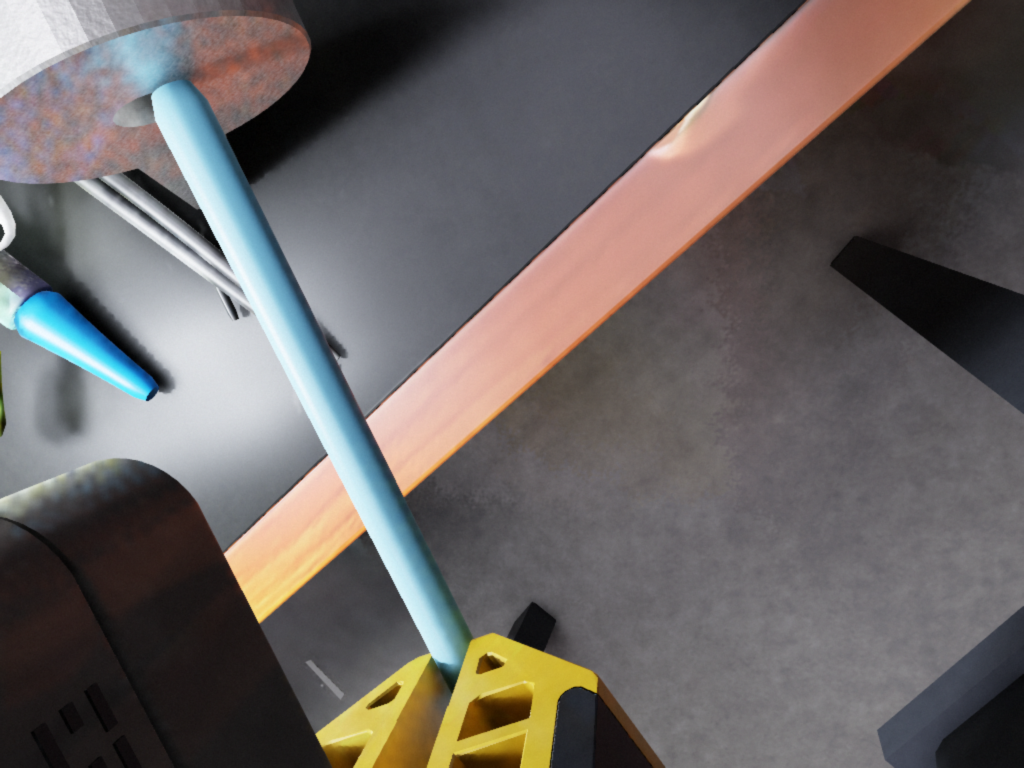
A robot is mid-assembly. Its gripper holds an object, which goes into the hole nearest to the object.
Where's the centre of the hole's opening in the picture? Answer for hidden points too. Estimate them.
(152, 108)
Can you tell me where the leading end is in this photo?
(171, 90)
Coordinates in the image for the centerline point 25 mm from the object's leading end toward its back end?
(242, 229)
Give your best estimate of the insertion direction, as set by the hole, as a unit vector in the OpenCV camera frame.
[-0.42, -0.90, -0.10]
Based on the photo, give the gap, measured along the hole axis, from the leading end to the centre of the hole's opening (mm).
0.9 mm
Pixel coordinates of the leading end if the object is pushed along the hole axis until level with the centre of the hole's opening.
(169, 85)
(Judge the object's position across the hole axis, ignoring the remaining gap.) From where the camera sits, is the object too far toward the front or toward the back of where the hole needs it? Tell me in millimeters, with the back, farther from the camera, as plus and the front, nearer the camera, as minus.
-7.2 mm
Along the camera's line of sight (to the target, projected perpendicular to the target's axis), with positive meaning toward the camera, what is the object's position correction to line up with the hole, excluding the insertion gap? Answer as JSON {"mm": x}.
{"mm": -7.2}
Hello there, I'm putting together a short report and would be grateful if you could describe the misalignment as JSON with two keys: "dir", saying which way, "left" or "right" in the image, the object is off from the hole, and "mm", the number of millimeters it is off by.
{"dir": "right", "mm": 4.1}
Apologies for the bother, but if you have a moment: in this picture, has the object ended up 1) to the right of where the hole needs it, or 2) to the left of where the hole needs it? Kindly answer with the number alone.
1
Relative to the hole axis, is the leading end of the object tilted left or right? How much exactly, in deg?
Left, 0.8 degrees
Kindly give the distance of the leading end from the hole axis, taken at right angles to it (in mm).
8.3 mm
